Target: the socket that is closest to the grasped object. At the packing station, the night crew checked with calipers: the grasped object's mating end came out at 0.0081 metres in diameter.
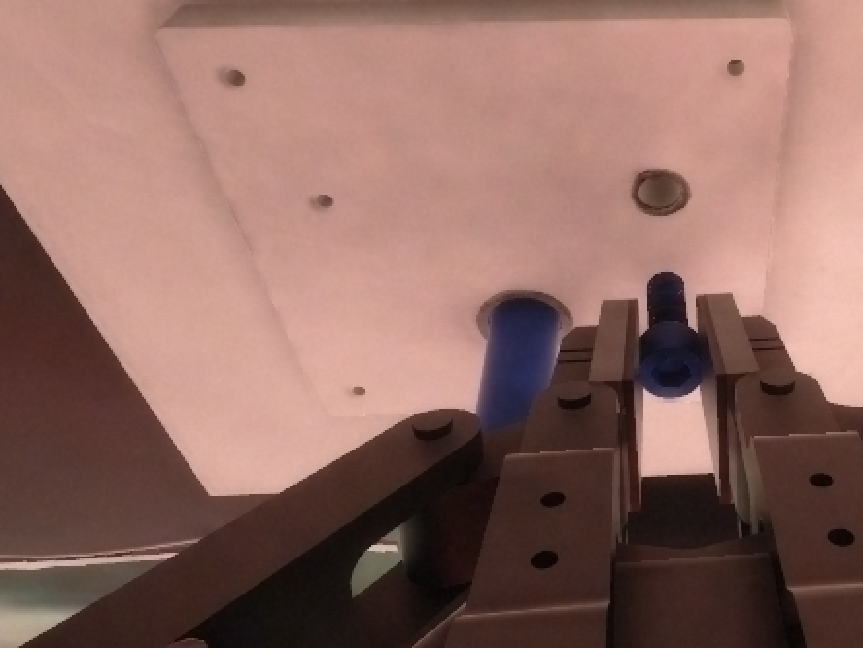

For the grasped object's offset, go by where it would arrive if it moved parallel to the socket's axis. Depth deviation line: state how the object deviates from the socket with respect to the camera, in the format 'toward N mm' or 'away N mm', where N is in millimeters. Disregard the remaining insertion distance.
away 20.3 mm
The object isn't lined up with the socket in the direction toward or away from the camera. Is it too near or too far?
Too far
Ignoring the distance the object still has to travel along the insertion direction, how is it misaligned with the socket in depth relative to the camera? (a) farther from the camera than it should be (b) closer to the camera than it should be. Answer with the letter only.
a
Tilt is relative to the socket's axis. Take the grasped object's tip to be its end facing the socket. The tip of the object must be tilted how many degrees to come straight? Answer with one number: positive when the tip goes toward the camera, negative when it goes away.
+10°
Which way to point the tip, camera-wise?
Toward the camera.
